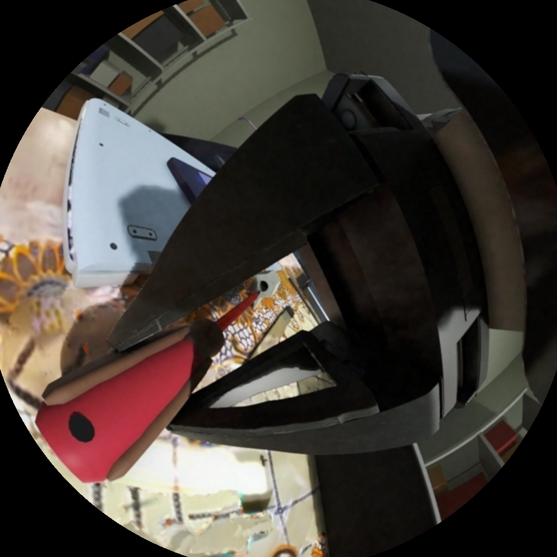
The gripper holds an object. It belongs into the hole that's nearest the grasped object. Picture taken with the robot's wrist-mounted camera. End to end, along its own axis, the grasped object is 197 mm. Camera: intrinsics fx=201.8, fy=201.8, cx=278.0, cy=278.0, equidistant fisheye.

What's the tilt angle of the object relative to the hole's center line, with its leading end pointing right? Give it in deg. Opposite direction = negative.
-1

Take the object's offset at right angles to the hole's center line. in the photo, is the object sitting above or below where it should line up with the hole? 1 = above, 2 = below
2

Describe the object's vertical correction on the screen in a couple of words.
Move it up

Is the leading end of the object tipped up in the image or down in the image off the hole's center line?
Down

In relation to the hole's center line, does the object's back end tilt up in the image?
Yes

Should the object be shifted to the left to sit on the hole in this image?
No

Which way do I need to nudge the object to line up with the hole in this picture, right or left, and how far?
Right, 2.6 mm

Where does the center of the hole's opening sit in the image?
(262, 286)

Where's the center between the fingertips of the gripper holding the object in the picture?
(146, 383)

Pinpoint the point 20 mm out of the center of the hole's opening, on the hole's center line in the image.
(257, 290)

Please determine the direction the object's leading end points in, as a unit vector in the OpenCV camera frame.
[0.17, -0.13, 0.98]

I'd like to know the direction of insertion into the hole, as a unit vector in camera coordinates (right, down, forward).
[0.18, -0.18, 0.97]

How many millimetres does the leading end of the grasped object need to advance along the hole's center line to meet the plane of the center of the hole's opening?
Hard to tell from this far: probably 0 to 9 mm. A closer look would settle it.

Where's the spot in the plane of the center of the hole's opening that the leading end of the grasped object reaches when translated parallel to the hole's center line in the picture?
(260, 291)
